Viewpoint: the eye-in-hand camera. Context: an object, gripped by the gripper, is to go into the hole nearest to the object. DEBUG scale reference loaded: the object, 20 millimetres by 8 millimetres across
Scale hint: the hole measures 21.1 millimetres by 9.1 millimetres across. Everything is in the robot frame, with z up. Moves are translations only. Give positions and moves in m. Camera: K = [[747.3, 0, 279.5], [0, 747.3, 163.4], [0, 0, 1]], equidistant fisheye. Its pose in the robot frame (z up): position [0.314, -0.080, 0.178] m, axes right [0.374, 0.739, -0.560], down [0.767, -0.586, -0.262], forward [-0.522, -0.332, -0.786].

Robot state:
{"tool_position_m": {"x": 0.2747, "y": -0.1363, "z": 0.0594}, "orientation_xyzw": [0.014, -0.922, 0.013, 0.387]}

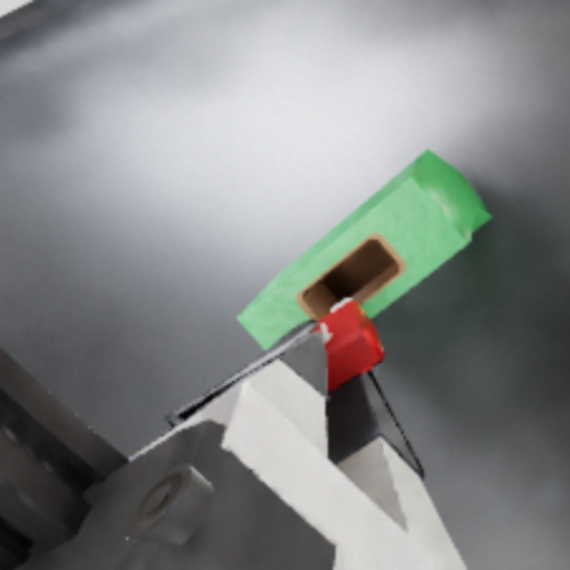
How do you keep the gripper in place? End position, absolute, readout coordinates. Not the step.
{"x": 0.2747, "y": -0.1363, "z": 0.0594}
